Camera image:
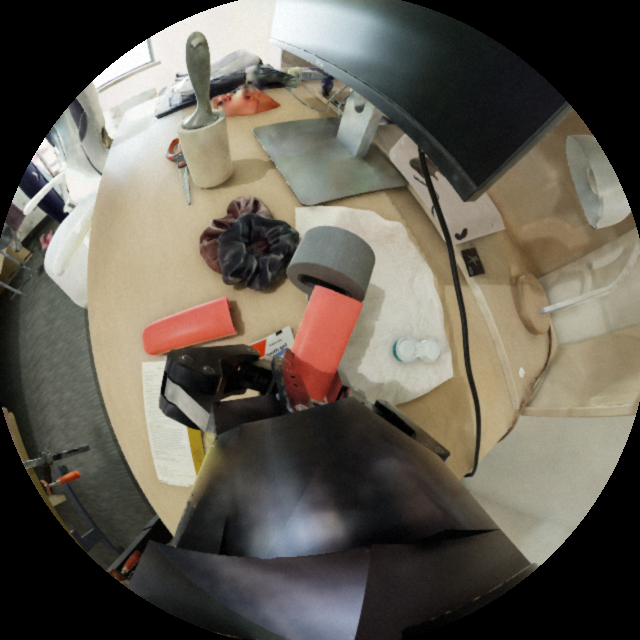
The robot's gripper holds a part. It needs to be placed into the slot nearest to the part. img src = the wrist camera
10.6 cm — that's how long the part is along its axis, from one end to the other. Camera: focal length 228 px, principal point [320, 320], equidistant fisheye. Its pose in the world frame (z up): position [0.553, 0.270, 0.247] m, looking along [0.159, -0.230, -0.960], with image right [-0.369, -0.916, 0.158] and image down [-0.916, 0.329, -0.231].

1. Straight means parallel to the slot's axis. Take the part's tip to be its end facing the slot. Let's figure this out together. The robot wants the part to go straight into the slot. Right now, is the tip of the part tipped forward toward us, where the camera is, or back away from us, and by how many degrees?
Forward toward us, 6 degrees.
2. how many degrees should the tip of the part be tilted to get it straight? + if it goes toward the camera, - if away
-6°
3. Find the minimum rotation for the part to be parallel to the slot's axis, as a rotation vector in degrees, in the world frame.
[4, 5, 1]
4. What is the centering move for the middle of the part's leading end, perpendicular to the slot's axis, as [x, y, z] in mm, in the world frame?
[9.1, 10.0, -5.3]
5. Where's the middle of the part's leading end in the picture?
[339, 295]
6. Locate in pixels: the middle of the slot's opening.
[324, 287]
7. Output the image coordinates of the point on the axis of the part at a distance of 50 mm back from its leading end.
[316, 354]
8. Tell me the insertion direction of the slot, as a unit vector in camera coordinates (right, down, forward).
[0.34, -0.90, 0.27]
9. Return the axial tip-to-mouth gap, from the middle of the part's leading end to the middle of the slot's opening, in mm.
5 mm
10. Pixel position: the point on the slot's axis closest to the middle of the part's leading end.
[322, 291]
